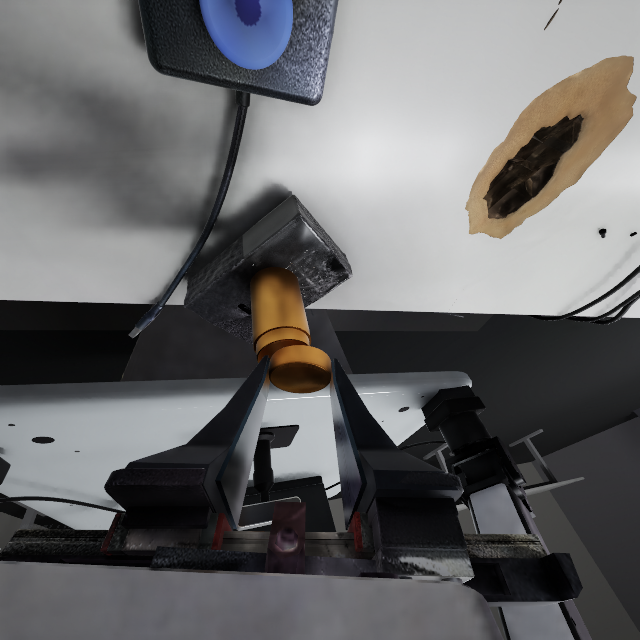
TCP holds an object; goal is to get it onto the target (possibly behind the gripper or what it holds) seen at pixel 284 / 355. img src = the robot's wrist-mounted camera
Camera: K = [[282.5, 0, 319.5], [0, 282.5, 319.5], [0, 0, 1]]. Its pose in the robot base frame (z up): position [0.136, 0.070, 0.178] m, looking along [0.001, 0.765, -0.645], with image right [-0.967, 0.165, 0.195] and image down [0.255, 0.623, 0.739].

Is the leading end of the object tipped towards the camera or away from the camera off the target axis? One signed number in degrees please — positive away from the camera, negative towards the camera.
1
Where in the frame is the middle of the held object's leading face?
[300, 363]
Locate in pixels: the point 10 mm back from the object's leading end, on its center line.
[300, 378]
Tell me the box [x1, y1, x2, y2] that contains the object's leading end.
[270, 344, 330, 378]
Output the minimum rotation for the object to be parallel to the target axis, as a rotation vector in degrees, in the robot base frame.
[-3, -11, 0]
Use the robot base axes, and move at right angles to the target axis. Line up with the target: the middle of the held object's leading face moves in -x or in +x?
+x
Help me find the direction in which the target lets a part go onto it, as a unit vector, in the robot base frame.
[0.00, 0.00, -1.00]
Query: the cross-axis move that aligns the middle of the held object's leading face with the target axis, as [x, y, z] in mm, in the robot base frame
[8.1, -2.4, 0.0]
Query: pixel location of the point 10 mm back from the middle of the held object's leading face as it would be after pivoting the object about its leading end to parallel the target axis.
[303, 378]
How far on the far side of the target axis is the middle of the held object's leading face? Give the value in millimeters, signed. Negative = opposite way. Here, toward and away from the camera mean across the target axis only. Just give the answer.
1
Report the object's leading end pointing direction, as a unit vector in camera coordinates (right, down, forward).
[0.00, -0.74, 0.67]
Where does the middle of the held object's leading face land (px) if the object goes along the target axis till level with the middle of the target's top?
[299, 354]
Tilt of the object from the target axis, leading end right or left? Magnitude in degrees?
Right, 11°
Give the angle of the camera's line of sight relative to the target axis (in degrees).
56°
